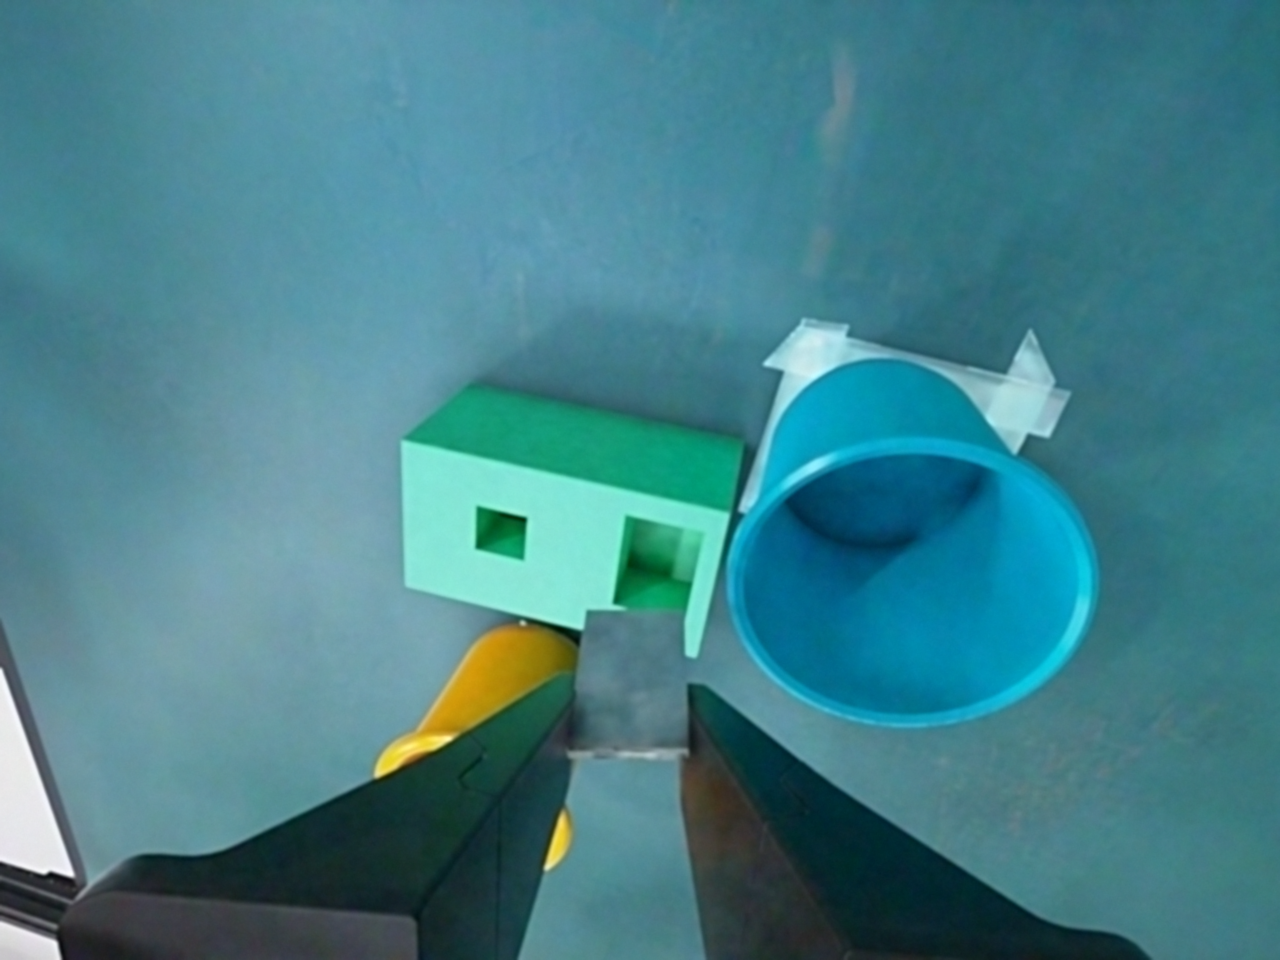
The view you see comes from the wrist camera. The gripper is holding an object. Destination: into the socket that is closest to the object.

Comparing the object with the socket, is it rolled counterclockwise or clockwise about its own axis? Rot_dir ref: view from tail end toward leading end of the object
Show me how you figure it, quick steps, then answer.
Across its leading end, its midline runs from (589, 657) to (683, 659)
Matched to the socket, that would run from (589, 653) to (683, 664)
So it's rolled about 8° counterclockwise
Answer: counterclockwise

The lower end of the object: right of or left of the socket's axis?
right

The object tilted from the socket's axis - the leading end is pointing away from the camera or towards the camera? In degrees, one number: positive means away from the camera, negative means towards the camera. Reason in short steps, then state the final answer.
If it were straight, the object would be seen about 43° from end-on
It's seen about 48° from end-on
Its tail end leans 48 - 43 = 5° away from the camera, so its leading end points towards the camera
Answer: -5

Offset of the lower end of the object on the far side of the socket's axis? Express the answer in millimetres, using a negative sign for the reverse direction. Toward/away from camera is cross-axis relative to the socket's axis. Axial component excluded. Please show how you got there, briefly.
Leading end at (636, 658), socket at (656, 570)
Gap along the axis ≈ 42.1 mm
Pushed straight in, it lands at (671, 545)
Its miss has a component of 28.6 px towards the camera
Scale that way ≈ 3.29 px/mm
Offset = 28.6 / 3.29 = 8.7 mm
Answer: -8.7

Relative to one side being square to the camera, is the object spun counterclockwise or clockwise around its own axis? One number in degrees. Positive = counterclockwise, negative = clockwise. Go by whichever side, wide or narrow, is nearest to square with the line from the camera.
3

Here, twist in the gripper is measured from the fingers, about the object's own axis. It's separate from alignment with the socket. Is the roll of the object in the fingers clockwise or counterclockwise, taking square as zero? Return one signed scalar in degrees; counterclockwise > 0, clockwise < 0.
5

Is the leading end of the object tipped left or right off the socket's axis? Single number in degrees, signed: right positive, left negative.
-11

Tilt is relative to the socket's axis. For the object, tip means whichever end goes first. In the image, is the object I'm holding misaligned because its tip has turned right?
No
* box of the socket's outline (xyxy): [611, 513, 704, 622]
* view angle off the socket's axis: 36°
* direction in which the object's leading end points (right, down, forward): [0.04, -0.56, 0.83]
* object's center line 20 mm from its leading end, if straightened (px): (612, 736)
